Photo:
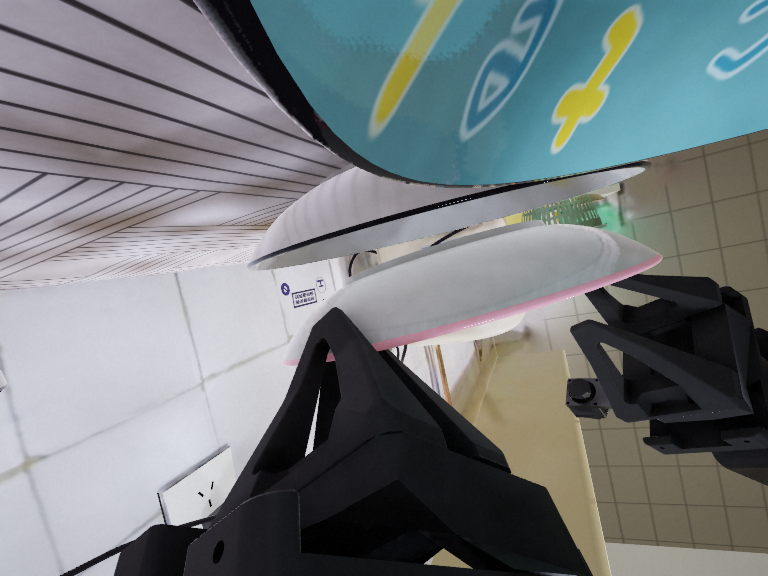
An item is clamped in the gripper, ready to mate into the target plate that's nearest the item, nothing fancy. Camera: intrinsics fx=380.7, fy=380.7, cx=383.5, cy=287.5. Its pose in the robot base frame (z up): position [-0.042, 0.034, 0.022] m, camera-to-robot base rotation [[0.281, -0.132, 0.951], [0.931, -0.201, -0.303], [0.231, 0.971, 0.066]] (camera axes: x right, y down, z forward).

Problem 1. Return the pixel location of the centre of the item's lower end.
(438, 255)
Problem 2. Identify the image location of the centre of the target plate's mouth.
(434, 227)
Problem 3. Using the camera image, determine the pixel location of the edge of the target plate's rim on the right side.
(621, 181)
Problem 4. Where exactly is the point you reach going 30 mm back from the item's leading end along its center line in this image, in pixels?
(453, 305)
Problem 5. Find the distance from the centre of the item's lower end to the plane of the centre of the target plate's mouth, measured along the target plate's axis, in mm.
15.4 mm
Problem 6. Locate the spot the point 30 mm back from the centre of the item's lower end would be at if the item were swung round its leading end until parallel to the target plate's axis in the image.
(450, 306)
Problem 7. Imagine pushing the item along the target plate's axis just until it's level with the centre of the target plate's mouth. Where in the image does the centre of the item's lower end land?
(432, 228)
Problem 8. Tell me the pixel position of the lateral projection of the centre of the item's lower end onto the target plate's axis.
(440, 255)
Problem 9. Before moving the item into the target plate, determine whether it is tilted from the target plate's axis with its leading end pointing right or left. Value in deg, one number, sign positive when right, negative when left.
-3.9
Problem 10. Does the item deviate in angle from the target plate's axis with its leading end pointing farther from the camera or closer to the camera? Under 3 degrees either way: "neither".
farther
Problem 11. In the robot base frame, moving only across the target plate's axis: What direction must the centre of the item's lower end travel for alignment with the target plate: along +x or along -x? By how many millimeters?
Can't tell exactly from this view: probably between 20.0 mm -x and 5.0 mm -x. A closer look or another angle would help.
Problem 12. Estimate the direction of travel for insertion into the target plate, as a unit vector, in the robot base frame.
[0.00, 0.00, -1.00]
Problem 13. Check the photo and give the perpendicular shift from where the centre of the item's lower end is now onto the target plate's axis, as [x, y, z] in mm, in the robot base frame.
[-9.0, 2.3, 0.0]
